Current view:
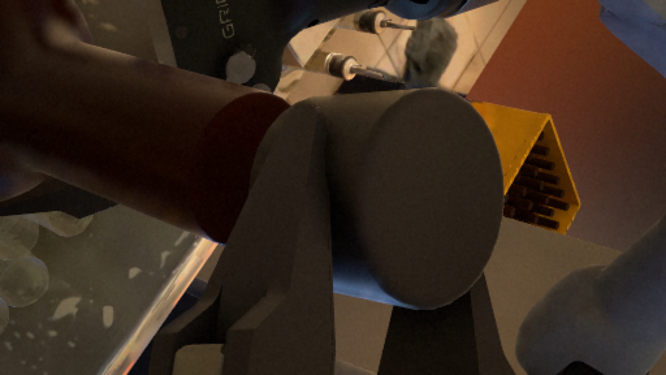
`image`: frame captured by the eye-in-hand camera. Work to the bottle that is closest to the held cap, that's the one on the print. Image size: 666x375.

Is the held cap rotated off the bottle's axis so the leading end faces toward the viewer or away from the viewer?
away
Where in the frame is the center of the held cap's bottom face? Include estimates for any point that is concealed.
[327, 192]
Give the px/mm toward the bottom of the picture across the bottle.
5.7
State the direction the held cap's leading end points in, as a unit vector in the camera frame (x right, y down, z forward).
[-0.66, -0.04, 0.75]
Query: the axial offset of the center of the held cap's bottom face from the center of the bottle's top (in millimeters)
16.6 mm
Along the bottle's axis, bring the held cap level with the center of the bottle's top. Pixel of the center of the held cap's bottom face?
[257, 168]
